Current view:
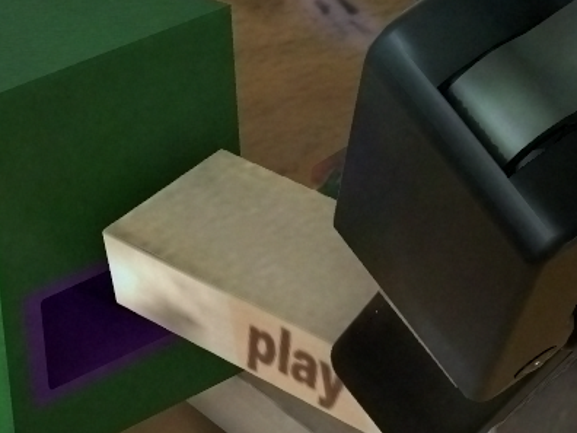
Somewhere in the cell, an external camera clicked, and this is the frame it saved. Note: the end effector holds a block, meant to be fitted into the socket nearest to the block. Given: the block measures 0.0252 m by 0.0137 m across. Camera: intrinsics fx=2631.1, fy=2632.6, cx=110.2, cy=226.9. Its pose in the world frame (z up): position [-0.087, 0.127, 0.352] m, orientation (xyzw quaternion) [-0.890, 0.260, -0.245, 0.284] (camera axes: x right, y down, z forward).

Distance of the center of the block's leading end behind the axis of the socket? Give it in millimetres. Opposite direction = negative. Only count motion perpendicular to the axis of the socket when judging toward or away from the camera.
-4.9

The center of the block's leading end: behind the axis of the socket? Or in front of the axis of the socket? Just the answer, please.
In front

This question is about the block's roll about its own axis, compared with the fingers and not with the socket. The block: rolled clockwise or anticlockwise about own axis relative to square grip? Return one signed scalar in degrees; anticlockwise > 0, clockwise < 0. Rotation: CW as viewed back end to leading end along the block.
11

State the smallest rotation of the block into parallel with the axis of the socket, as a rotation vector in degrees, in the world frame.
[-5, 0, -1]

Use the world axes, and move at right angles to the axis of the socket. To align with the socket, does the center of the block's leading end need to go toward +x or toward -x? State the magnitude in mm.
-x, 5.3 mm

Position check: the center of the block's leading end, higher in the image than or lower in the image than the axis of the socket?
Higher

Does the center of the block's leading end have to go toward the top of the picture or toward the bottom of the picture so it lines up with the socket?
Down

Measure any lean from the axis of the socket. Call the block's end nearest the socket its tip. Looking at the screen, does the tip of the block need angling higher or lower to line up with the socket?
Lower

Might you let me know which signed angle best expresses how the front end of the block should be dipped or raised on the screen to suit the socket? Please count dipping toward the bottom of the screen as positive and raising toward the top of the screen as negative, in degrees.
+4°

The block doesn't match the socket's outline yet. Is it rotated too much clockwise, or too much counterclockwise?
It's rotated too much counterclockwise.

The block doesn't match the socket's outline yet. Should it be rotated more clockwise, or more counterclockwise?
It should be rotated more clockwise.

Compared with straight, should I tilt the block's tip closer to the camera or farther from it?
Farther from the camera.

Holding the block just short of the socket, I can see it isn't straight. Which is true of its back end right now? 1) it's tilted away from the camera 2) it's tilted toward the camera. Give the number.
1

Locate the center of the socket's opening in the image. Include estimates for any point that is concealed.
(111, 315)

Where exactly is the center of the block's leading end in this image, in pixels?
(168, 224)

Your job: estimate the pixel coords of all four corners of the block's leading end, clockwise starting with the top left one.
(99, 229), (221, 146), (233, 219), (115, 303)

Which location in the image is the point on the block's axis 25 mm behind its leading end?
(289, 283)

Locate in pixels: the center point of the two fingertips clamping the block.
(456, 369)

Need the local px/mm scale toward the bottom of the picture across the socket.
6.6

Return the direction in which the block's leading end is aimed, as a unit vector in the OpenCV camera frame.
[-0.67, -0.34, 0.66]

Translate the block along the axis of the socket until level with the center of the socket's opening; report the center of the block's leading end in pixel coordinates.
(129, 209)
